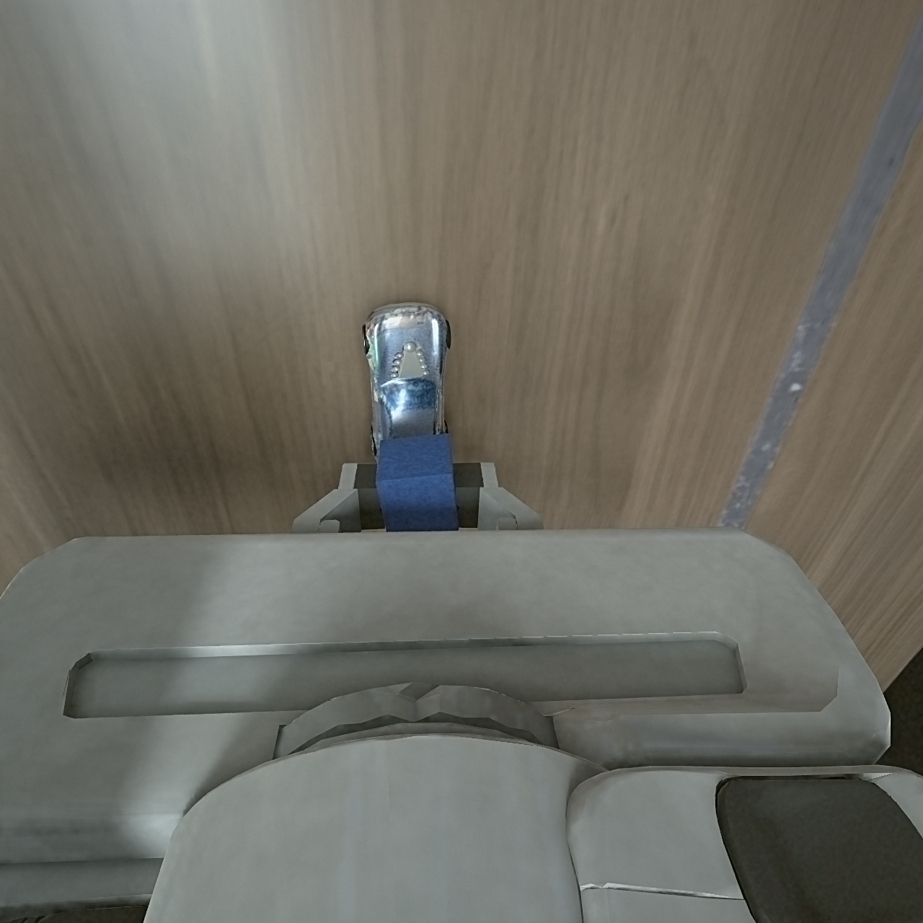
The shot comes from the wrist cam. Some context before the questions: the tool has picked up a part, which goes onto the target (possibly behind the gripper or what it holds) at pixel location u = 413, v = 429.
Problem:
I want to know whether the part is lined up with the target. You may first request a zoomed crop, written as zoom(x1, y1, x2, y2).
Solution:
zoom(330, 350, 520, 540)
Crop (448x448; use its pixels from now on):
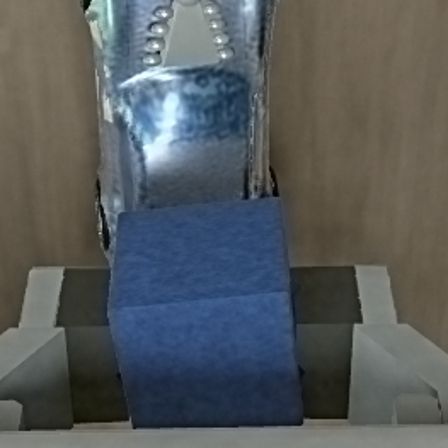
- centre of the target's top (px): (196, 188)
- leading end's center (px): (209, 269)
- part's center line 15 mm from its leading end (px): (209, 328)
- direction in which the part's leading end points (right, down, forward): [-0.06, -0.58, 0.81]
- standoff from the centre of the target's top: 25.9 mm
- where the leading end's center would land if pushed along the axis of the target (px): (185, 179)
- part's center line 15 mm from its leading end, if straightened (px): (225, 329)

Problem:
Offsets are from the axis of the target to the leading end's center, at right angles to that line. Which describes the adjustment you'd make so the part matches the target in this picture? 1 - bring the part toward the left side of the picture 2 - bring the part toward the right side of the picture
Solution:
2

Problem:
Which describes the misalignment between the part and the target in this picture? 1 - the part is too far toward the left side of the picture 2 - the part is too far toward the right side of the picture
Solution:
1

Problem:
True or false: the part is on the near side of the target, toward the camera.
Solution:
True

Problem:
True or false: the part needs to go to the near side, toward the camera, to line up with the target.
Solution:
False

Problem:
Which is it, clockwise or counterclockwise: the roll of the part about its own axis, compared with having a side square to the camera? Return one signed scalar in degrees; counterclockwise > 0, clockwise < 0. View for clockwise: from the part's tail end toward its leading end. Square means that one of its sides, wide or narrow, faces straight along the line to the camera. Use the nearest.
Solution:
7

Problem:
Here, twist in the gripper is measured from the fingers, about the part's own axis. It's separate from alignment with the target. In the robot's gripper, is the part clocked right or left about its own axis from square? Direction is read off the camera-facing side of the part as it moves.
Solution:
left

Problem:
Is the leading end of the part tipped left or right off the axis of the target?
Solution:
right

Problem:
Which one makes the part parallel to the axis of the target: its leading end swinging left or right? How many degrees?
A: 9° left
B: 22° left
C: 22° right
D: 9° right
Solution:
A

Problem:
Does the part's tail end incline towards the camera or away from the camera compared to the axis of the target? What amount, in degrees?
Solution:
3° towards
